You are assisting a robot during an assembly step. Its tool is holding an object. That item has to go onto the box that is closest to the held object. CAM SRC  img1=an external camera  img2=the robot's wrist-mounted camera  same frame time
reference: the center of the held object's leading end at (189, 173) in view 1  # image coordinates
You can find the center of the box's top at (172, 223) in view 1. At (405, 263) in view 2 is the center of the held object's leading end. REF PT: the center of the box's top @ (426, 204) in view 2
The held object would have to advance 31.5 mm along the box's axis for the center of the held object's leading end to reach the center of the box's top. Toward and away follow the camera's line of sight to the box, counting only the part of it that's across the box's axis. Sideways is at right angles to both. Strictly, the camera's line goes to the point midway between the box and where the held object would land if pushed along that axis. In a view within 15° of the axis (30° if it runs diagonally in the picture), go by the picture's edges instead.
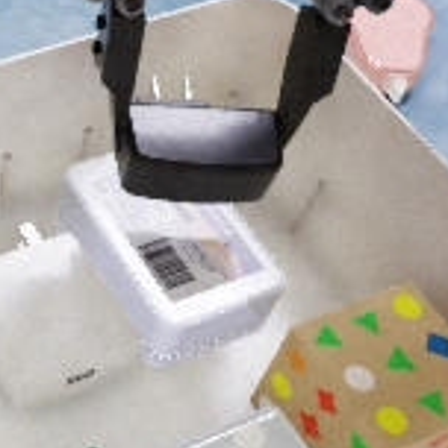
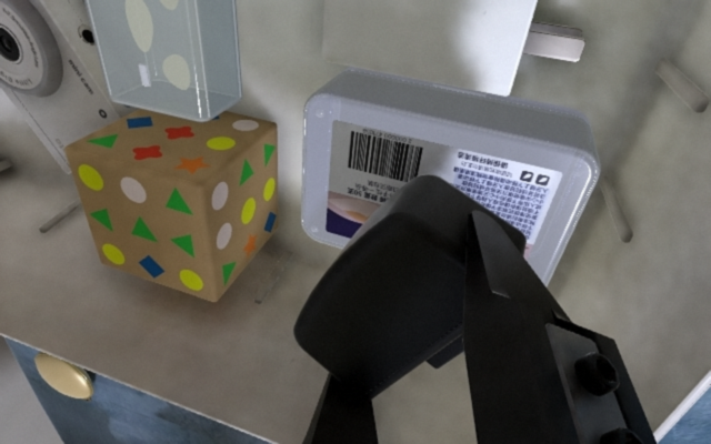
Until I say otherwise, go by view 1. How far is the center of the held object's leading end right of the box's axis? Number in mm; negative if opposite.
-1

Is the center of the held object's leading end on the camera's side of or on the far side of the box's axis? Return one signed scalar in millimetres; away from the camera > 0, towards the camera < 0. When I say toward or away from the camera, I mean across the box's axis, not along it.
0

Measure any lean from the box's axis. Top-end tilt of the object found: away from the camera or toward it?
The top end is tilted 4° toward the camera.

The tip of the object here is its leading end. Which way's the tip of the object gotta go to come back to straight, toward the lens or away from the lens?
Toward
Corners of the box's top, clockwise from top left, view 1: (57, 167), (176, 130), (296, 283), (169, 331)
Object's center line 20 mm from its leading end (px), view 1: (203, 141)
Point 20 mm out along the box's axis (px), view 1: (184, 192)
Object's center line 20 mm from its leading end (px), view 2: (380, 311)
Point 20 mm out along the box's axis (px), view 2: (412, 239)
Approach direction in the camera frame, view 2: [0.32, -0.54, 0.78]
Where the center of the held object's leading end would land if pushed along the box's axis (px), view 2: (428, 204)
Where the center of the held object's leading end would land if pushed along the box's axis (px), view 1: (171, 222)
